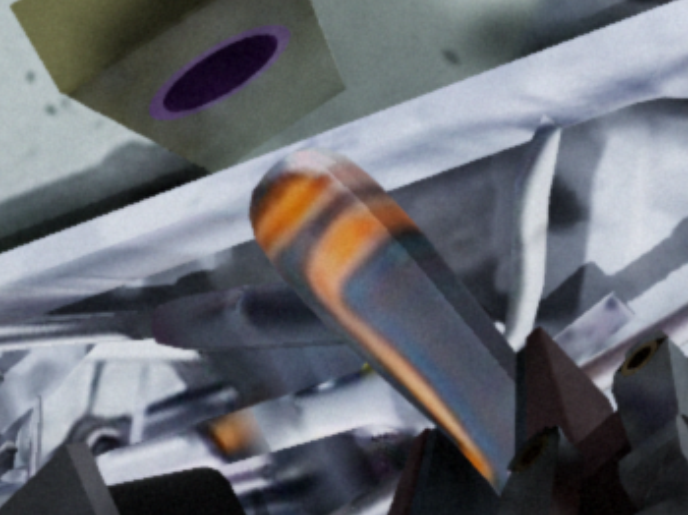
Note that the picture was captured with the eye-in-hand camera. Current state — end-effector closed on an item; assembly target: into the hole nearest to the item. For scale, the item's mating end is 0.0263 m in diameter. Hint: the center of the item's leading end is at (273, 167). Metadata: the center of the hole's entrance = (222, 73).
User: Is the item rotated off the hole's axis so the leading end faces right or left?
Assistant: Left

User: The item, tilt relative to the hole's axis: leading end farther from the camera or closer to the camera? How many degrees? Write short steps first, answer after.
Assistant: If it were straight, the item would be seen about 78° from end-on
It's seen about 83° from end-on
Its tail end leans 83 - 78 = 5° farther from the camera, so its leading end points closer to the camera
Answer: Closer, 5 deg

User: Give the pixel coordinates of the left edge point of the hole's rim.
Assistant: (164, 108)

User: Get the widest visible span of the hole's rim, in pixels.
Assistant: 132 px

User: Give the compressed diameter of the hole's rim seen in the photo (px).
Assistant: 42 px

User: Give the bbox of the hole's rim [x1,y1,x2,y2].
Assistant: [163, 34, 277, 111]

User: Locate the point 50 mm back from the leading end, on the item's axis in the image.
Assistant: (435, 344)

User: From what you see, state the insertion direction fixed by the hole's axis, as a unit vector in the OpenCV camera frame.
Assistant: [-0.56, -0.80, 0.22]

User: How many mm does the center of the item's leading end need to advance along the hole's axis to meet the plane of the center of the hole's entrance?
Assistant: 24.4 mm

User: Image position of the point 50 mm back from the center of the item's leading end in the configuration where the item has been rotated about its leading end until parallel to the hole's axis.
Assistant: (405, 372)

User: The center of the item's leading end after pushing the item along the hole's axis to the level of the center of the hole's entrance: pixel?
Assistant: (215, 75)
